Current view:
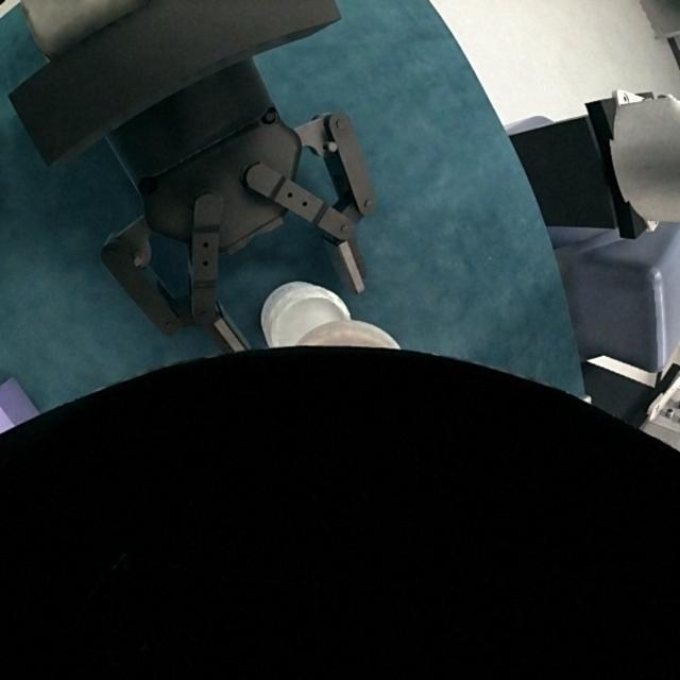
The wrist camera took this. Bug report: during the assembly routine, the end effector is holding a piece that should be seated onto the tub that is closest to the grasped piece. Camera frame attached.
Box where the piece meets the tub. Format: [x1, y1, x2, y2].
[210, 280, 430, 500]
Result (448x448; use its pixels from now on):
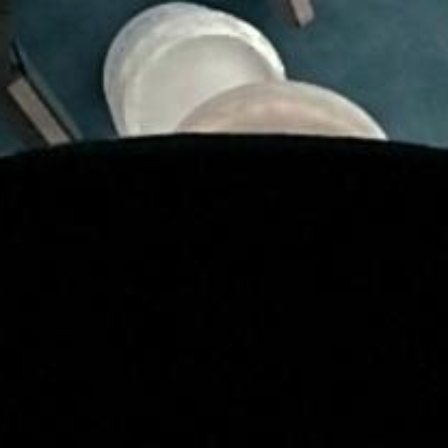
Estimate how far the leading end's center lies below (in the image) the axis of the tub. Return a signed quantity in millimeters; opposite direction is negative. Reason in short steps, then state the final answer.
Leading end at (277, 201), tub at (211, 109)
Gap along the axis ≈ 39.7 mm
Pushed straight on, it lands at (229, 150)
Its miss has a component of 41.8 px down in the image
Scale that way ≈ 3.62 px/mm
Offset = 41.8 / 3.62 = 11.5 mm
Answer: +11.5
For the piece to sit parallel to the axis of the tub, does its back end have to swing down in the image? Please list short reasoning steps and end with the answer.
Leading end at (277, 201)
10 mm back along its center line: (277, 222)
If it were straight, that would be at (293, 218)
The difference has a component of 2.8 px down in the image
At about 4.45 px/mm, that's 2.8 / 4.45 = 0.6 mm
Its back end leans asin(0.6 / 10) = 3° that way, so its leading end points up in the image
Answer: no
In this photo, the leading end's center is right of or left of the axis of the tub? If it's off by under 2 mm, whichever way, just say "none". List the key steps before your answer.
Leading end at (277, 201), tub at (211, 109)
Gap along the axis ≈ 39.7 mm
Pushed straight on, it lands at (229, 150)
Its miss has a component of 18.0 px right
Scale that way ≈ 3.66 px/mm
Offset = 18.0 / 3.66 = 4.9 mm
Answer: right
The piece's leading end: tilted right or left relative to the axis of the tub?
right
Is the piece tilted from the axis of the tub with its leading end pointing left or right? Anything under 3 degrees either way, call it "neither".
right
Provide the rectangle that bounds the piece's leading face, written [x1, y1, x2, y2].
[151, 79, 402, 307]
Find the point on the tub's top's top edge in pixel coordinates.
(209, 26)
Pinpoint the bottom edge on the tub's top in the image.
(212, 188)
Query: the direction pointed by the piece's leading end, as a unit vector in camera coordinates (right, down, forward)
[0.02, -0.32, 0.95]
